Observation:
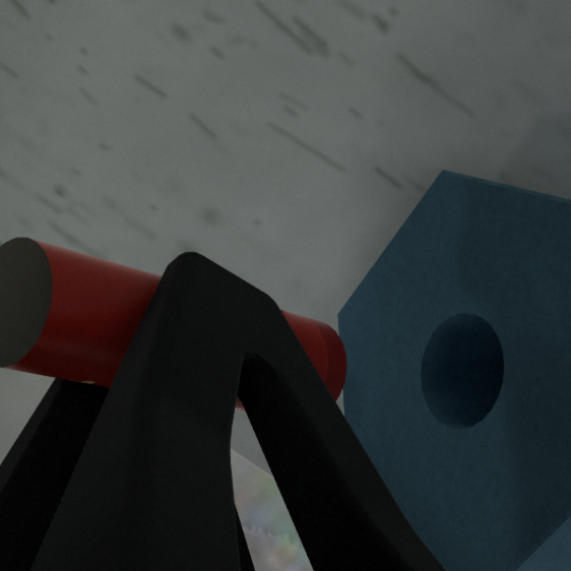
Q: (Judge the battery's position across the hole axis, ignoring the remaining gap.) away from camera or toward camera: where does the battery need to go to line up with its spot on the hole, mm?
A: away from camera, 5 mm

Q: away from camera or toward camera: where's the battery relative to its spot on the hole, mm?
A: toward camera, 5 mm

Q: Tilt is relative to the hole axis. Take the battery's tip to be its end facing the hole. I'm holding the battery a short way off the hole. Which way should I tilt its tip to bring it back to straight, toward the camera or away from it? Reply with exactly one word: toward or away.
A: toward

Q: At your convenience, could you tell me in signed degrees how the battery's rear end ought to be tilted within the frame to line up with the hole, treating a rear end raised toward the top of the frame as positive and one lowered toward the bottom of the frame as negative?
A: -4°

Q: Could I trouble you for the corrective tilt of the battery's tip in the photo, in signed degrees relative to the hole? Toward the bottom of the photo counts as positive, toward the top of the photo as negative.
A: -4°

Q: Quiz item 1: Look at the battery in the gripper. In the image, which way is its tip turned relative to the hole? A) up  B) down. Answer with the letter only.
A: B

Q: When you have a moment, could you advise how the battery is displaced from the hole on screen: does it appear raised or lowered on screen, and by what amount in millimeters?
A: Lowered, 3 mm

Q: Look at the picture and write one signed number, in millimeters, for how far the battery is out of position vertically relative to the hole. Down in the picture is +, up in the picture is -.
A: +3 mm
